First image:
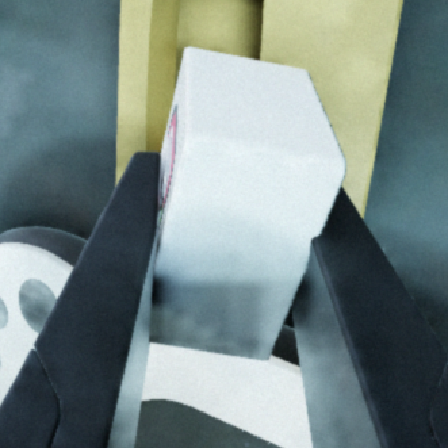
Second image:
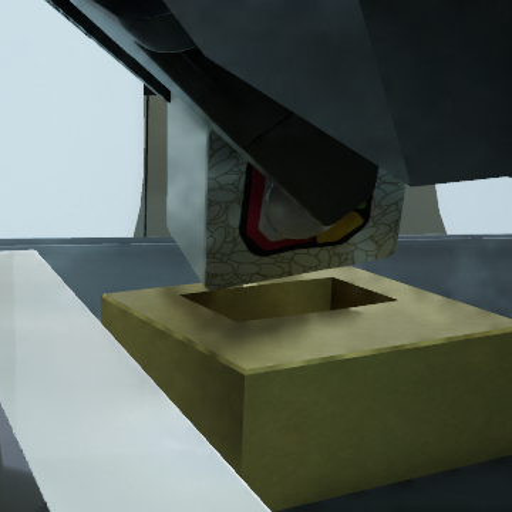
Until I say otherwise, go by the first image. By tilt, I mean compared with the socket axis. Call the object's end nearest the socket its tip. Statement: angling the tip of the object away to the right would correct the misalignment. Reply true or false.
true
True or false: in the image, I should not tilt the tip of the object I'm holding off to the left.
True
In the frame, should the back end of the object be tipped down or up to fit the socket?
up
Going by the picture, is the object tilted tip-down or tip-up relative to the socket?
tip-up
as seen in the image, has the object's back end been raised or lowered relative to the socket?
it's been lowered.
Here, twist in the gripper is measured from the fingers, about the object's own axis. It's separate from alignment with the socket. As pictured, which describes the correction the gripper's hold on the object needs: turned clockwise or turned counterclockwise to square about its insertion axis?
It needs to be turned counterclockwise.
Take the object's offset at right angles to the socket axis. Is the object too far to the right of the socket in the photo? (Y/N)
Y
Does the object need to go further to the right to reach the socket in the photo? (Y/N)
N
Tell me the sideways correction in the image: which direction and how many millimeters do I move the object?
Left, 7.2 mm
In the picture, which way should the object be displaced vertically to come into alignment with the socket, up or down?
Up
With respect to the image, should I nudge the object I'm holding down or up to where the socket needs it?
up
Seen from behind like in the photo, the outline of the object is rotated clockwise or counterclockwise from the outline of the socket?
clockwise
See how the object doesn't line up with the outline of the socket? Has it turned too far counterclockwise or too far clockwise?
clockwise
